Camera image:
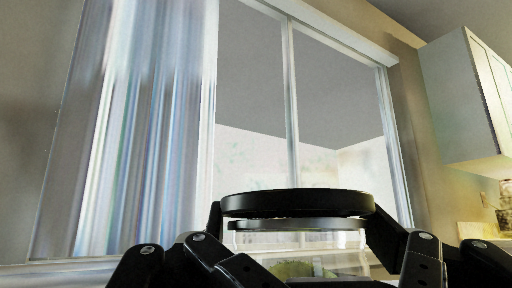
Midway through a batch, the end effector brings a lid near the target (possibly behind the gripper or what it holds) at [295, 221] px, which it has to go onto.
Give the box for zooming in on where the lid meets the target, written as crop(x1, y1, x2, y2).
crop(200, 28, 460, 288)
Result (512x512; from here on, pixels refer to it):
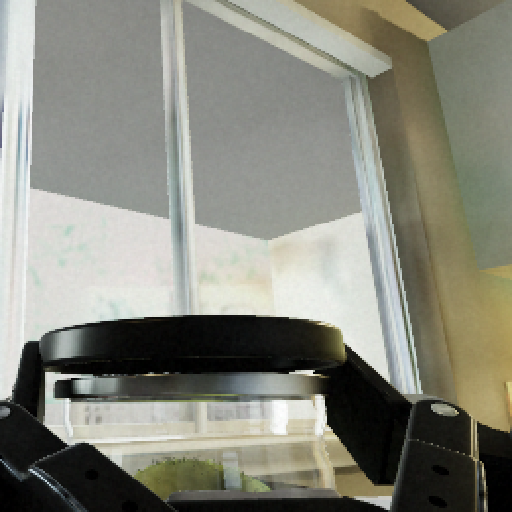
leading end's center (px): (187, 369)
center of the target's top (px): (188, 380)
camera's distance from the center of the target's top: 16.4 cm
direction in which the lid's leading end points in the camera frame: [0.01, 0.95, -0.31]
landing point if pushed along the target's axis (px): (187, 379)
